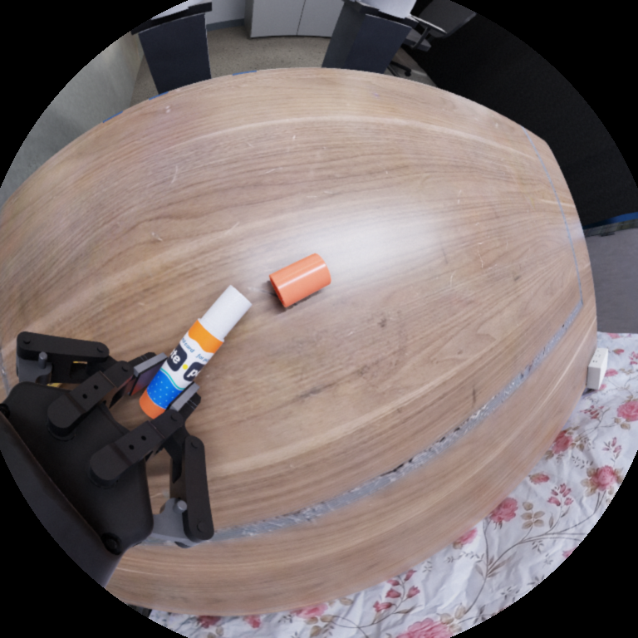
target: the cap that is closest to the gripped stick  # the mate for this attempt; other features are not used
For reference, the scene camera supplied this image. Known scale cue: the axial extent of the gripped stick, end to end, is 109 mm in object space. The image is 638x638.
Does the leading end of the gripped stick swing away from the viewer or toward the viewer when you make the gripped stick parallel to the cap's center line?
toward
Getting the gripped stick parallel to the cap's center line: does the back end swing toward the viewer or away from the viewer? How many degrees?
5° away
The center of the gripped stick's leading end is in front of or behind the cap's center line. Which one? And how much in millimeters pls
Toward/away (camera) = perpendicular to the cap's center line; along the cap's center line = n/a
Unclear from this view: probably between 5.0 mm in front and 26.0 mm behind. I'd look again from closer, or from another side.
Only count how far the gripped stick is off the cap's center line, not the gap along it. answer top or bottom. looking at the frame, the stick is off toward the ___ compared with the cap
top
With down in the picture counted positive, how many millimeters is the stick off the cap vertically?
-9.4 mm
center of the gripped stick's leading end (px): [241, 294]
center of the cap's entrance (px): [277, 291]
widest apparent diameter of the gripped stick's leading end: 30 px
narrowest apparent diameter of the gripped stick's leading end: 2 px
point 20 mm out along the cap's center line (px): [251, 305]
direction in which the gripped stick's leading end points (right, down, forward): [0.63, -0.75, 0.19]
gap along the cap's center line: 22.8 mm
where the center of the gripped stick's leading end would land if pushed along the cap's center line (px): [270, 279]
